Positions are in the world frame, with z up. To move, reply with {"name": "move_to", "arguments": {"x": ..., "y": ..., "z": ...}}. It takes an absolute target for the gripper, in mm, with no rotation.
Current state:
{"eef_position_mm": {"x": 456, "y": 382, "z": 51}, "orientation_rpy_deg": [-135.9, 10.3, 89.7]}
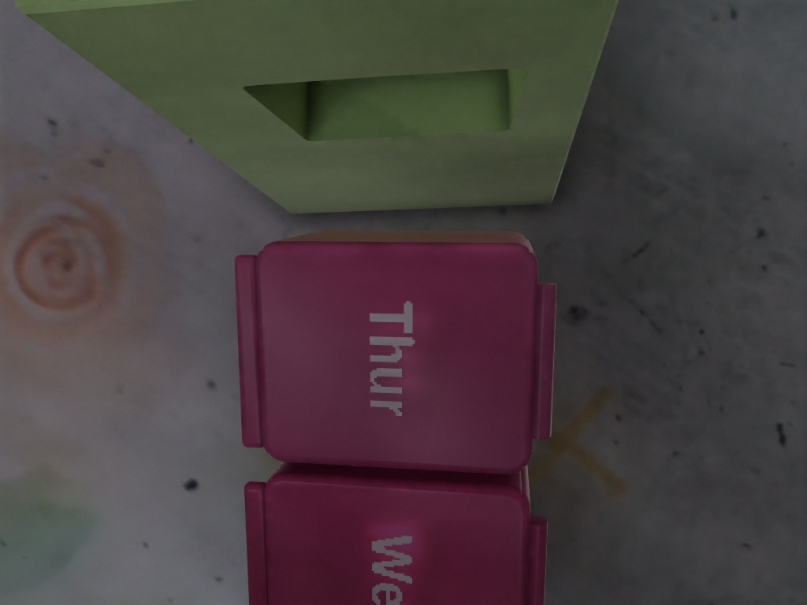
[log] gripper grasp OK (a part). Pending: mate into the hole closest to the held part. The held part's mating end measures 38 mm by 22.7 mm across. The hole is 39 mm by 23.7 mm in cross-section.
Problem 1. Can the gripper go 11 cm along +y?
{"name": "move_to", "arguments": {"x": 456, "y": 492, "z": 51}}
